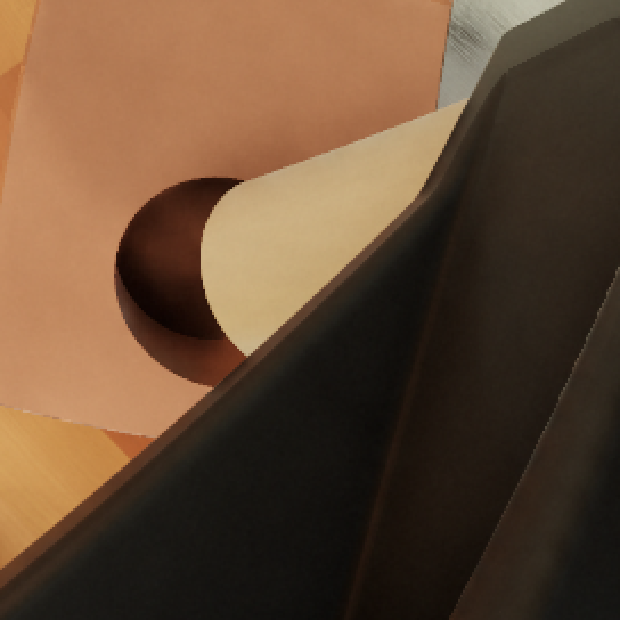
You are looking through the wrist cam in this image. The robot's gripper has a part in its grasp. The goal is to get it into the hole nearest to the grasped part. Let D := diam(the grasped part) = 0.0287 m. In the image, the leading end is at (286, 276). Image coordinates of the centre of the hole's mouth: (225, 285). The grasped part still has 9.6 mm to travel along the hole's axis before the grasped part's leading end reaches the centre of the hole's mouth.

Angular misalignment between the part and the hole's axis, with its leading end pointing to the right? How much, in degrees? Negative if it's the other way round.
-26
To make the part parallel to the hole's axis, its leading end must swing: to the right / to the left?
Right
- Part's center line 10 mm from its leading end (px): (332, 266)
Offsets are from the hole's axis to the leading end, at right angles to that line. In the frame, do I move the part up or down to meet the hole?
down
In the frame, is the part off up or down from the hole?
up
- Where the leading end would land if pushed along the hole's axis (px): (274, 263)
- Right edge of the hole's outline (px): (334, 290)
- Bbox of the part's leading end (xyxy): [198, 178, 363, 376]
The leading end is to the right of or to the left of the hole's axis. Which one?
Right
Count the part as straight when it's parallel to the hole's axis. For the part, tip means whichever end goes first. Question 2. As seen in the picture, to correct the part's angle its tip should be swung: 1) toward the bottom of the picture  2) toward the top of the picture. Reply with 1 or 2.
2
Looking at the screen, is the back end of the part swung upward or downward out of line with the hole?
upward
